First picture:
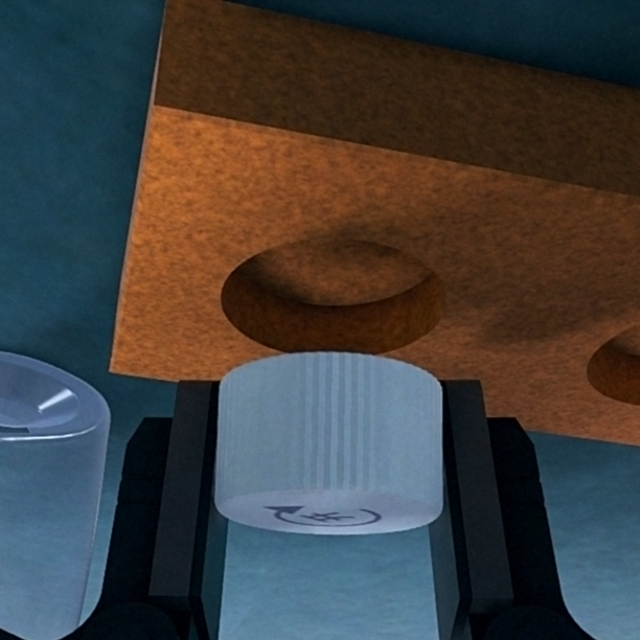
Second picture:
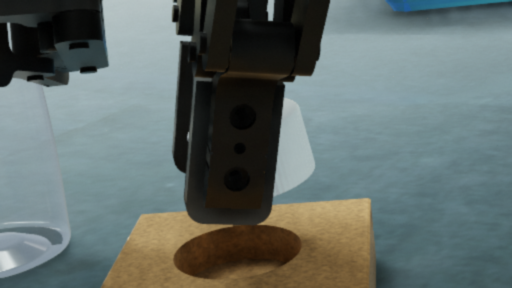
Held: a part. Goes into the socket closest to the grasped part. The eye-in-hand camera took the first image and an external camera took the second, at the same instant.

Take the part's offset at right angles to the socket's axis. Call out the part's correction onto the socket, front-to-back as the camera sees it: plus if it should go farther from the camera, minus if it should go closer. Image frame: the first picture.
+8.8 mm
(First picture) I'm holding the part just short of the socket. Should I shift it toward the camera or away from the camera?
I should shift it away from the camera.
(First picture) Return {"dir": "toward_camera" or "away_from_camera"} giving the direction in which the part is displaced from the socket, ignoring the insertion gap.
{"dir": "toward_camera"}
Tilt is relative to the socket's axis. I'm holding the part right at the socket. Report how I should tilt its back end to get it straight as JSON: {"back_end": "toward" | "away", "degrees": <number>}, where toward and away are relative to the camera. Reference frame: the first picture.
{"back_end": "toward", "degrees": 8.4}
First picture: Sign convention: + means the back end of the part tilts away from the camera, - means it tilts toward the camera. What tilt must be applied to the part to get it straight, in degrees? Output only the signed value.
-8.4
